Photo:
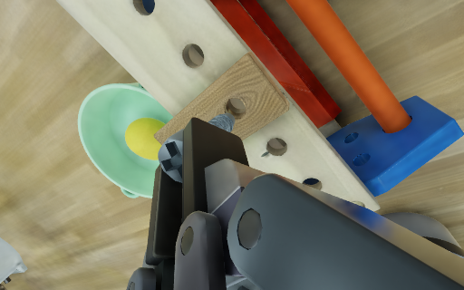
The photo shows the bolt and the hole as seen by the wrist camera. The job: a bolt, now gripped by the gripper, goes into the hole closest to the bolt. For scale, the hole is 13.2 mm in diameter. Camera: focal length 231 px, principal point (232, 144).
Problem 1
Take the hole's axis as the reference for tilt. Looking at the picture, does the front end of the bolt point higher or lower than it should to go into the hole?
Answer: lower

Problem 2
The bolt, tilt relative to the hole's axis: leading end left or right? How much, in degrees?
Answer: right, 5°

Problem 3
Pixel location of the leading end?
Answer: (228, 119)

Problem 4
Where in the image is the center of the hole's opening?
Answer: (234, 108)

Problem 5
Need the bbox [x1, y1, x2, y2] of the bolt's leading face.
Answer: [221, 112, 235, 127]

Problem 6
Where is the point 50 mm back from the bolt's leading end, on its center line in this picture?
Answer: (182, 159)

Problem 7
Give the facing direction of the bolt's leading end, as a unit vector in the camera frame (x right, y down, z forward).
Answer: [0.32, -0.38, 0.87]

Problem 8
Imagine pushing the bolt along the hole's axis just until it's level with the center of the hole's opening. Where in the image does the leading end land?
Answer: (235, 109)

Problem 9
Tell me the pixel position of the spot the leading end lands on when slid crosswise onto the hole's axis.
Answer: (227, 119)
